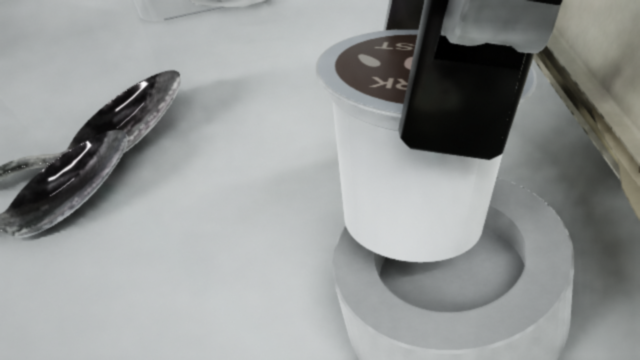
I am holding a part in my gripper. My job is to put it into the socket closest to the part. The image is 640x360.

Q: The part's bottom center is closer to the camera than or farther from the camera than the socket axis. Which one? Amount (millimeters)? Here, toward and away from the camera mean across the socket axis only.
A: Farther, 7 mm
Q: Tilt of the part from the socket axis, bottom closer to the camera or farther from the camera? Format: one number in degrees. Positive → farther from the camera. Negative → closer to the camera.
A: -11
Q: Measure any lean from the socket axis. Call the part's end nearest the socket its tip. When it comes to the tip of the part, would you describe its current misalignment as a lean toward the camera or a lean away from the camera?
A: Toward
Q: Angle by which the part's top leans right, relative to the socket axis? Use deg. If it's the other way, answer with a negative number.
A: 10
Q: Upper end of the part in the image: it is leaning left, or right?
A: right
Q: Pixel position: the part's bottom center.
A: [412, 220]
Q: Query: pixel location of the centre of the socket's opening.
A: [448, 251]
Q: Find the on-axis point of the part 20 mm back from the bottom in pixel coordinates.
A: [418, 155]
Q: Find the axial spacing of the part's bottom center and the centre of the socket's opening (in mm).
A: 6 mm
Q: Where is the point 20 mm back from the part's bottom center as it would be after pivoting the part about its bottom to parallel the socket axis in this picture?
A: [404, 164]
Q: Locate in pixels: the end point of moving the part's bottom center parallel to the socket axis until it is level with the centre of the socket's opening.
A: [414, 234]
